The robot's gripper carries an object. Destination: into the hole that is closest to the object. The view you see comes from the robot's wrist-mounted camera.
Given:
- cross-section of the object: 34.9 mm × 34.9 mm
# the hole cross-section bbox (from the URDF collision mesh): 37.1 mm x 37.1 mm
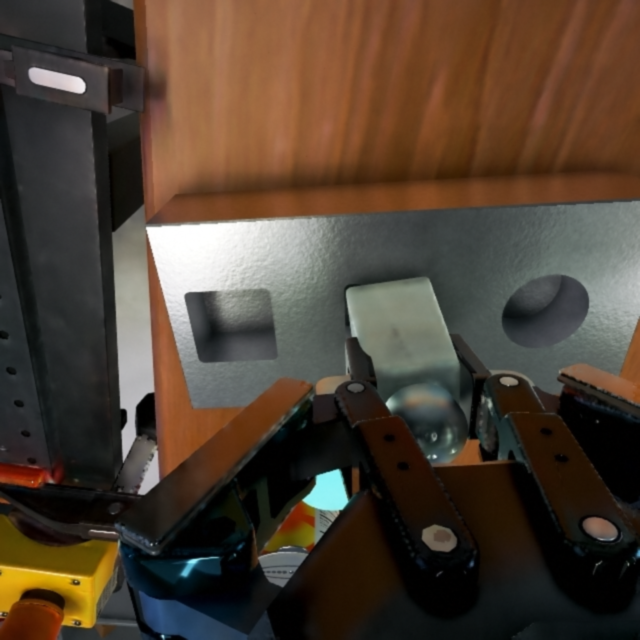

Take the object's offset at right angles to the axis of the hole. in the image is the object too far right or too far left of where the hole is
too far right

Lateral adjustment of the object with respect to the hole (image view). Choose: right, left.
Left

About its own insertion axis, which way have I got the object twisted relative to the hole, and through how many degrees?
Counterclockwise, through 5 degrees.

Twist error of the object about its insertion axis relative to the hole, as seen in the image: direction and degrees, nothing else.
counterclockwise 5°

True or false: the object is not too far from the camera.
True
